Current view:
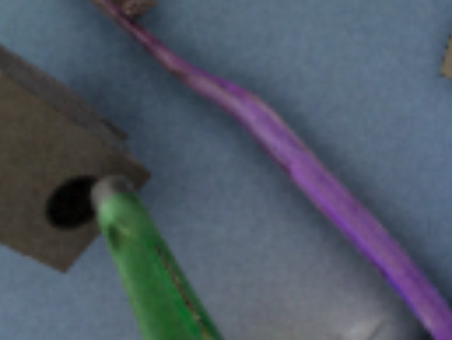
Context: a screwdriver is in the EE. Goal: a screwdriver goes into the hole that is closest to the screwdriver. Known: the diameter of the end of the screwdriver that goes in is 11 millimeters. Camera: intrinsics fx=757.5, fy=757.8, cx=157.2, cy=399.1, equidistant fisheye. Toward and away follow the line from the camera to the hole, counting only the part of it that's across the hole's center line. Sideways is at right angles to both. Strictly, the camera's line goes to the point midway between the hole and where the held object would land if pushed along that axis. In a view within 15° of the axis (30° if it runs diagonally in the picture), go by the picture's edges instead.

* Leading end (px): [109, 188]
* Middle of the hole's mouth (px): [75, 203]
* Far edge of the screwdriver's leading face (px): [118, 201]
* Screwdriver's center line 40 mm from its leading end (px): [174, 322]
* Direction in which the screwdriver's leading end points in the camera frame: [-0.34, -0.78, 0.52]
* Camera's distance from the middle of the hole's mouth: 16.7 cm
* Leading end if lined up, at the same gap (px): [80, 209]
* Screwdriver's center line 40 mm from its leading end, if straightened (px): [206, 307]
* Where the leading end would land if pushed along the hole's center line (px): [104, 182]
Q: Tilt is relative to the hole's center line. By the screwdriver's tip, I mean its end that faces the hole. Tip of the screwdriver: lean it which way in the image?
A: Left
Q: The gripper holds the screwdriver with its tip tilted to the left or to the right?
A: The tip is tilted to the right.
